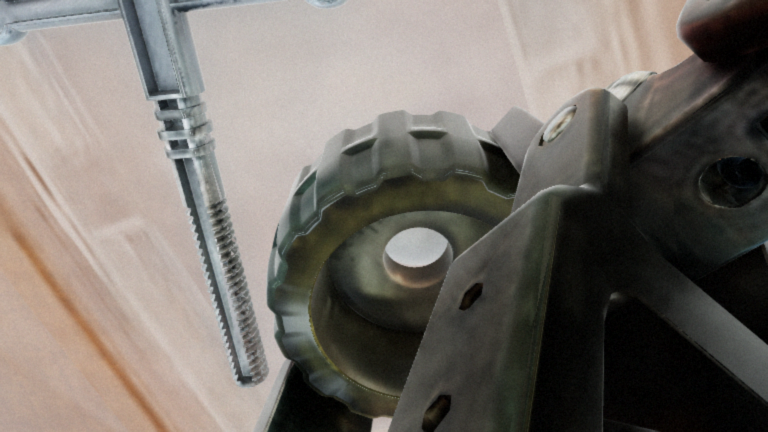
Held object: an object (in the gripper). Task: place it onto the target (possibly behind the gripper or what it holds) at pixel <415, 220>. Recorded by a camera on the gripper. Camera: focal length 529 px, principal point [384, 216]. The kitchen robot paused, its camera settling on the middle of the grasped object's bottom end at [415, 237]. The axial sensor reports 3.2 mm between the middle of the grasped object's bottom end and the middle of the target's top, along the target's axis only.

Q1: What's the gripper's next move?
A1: Swing the object's rear end 5° left and 4° closer to the camera, pivoting on its leading end. Move the object 3 mm closer to the camera. Then guide it straight on.
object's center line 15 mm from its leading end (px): [419, 271]
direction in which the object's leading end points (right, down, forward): [-0.01, -0.44, 0.90]
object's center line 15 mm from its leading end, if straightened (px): [413, 266]
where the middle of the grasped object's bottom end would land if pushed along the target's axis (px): [415, 231]
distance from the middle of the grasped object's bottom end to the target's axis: 3 mm
